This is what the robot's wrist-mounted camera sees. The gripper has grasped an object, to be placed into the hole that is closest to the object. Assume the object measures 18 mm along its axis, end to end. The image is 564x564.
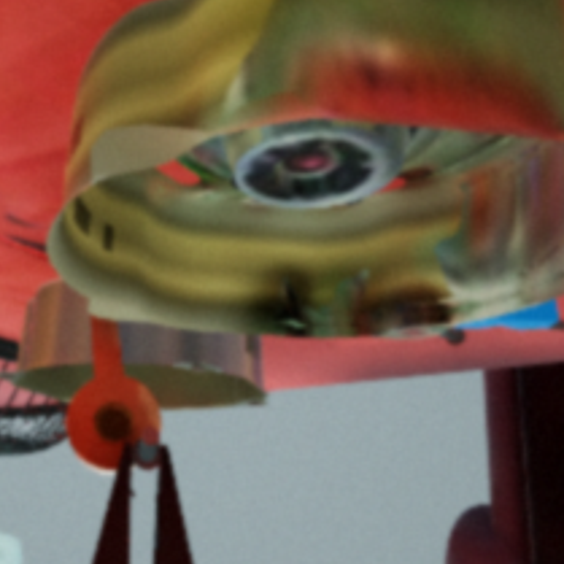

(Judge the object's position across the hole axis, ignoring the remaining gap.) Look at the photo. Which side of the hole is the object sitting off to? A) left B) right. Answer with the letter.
B
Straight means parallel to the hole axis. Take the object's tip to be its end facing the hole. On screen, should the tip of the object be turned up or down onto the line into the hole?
up
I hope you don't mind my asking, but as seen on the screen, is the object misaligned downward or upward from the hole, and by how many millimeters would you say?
Downward, 6.8 mm
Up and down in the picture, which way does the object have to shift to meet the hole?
Up
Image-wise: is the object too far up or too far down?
Too far down
